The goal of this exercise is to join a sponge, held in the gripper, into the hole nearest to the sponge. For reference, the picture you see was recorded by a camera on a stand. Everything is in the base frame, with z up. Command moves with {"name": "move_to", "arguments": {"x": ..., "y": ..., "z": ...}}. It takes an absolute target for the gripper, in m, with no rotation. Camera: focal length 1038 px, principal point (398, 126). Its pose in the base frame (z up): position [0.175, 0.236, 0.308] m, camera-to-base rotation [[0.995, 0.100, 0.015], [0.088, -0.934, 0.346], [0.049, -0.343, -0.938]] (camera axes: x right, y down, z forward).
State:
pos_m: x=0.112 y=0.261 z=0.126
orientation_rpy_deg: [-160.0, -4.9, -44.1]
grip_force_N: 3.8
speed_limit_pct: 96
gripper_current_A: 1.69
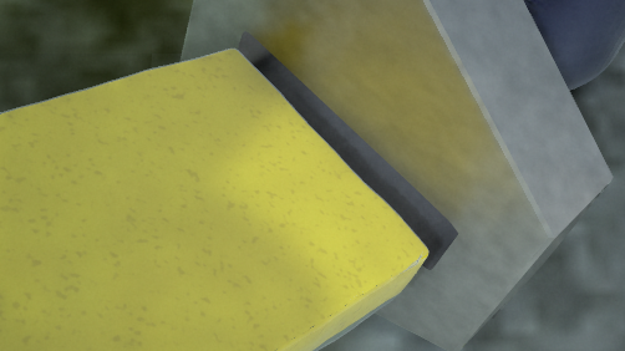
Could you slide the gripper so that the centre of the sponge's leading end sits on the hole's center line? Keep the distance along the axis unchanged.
{"name": "move_to", "arguments": {"x": 0.112, "y": 0.261, "z": 0.128}}
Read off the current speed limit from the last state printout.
96%
